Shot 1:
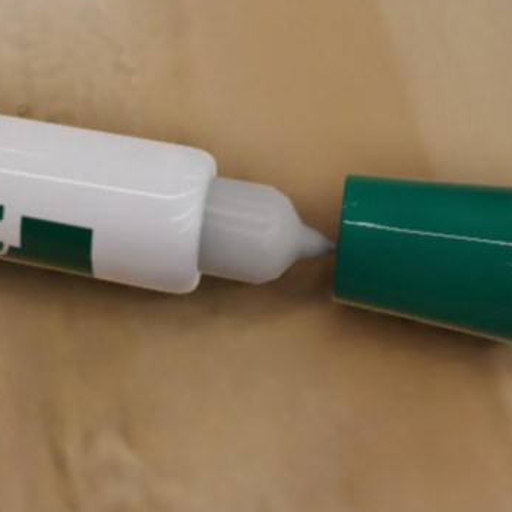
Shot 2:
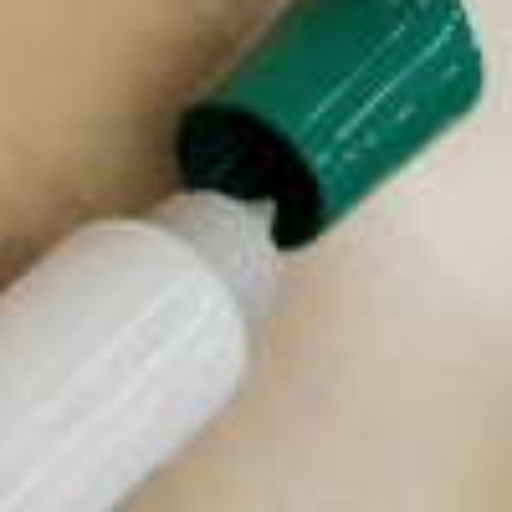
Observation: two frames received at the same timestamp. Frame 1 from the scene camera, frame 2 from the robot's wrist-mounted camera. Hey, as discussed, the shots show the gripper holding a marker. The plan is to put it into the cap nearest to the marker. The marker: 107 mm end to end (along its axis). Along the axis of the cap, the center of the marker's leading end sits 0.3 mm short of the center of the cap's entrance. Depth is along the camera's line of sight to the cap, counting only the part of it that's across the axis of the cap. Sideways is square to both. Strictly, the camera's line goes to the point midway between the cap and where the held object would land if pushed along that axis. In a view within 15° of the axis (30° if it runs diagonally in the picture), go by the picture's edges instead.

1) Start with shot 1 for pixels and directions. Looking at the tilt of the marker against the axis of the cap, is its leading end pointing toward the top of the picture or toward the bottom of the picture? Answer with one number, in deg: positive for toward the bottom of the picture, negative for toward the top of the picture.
1
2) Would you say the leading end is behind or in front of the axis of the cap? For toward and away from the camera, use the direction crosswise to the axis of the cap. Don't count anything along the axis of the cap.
in front
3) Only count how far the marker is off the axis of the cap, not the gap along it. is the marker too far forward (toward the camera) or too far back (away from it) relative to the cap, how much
too far forward, 2 mm
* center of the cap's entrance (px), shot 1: [338, 236]
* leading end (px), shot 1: [334, 247]
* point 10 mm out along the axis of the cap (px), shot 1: [253, 222]
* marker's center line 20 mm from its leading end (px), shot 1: [164, 216]
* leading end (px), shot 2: [270, 203]
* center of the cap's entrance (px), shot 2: [247, 177]
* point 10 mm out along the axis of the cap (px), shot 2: [176, 245]
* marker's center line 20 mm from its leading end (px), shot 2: [125, 338]
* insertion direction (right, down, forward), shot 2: [0.68, -0.51, 0.53]
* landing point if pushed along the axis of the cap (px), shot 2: [272, 201]
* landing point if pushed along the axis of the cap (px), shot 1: [337, 248]
